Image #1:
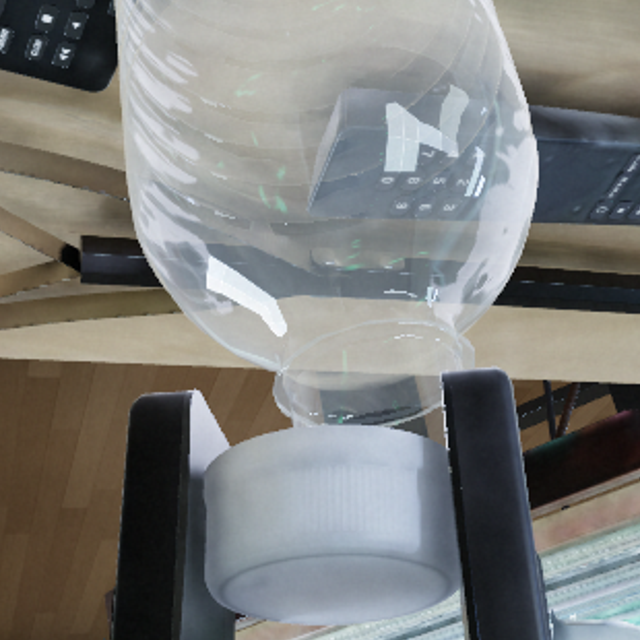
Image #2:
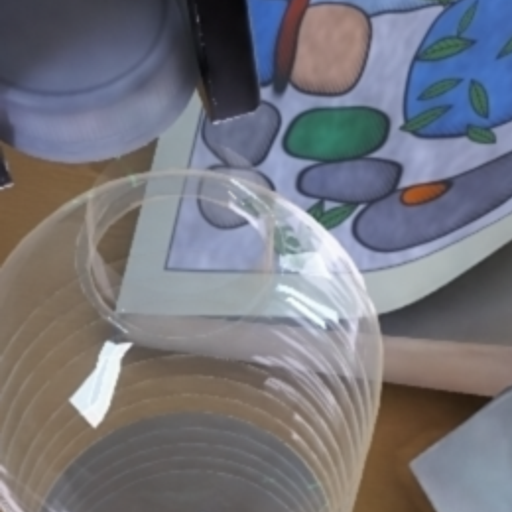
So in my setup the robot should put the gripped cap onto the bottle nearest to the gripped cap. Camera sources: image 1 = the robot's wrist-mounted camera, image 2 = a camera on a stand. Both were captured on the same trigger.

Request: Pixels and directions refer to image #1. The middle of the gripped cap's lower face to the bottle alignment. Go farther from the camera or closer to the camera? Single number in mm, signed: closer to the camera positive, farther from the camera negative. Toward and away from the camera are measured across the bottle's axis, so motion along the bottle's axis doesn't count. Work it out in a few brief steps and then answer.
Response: Image #1: leading end at (333,481), bottle at (376,386)
Image #2: leading end at (84,66), bottle at (182,249)
Let g be the gap along the axis, d the offset away from image #1's camera, and s the offset to the right in image #1
s ≈ -7.1 mm
In image #1 it looks 9.2 mm out along the axis: 0.87 g + 0.49 d + 0.01 s = 9.2
In image #2 it looks 23.3 mm out along the axis: 0.48 g - 0.84 d + 0.23 s = 23.3
Solving: g = 20.7 mm, d = -17.8 mm
Answer: -17.8
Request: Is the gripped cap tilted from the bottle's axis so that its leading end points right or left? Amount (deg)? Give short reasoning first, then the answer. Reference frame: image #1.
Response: Leading end at (333,481)
10 mm back along its center line: (336,571)
If it were straight, that would be at (348,569)
The difference has a component of 12.1 px left
At about 9.69 px/mm, that's 12.1 / 9.69 = 1.2 mm
Its tail end leans asin(1.2 / 10) = 7° that way, so its leading end points right
Answer: right, 7°
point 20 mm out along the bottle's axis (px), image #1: (404,525)
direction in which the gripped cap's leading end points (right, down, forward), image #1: [-0.03, -0.86, 0.51]
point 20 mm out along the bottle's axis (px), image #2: (181,172)
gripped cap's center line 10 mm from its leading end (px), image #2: (69,20)
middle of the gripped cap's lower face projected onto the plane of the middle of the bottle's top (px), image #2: (93,153)
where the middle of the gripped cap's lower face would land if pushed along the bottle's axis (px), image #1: (307,325)
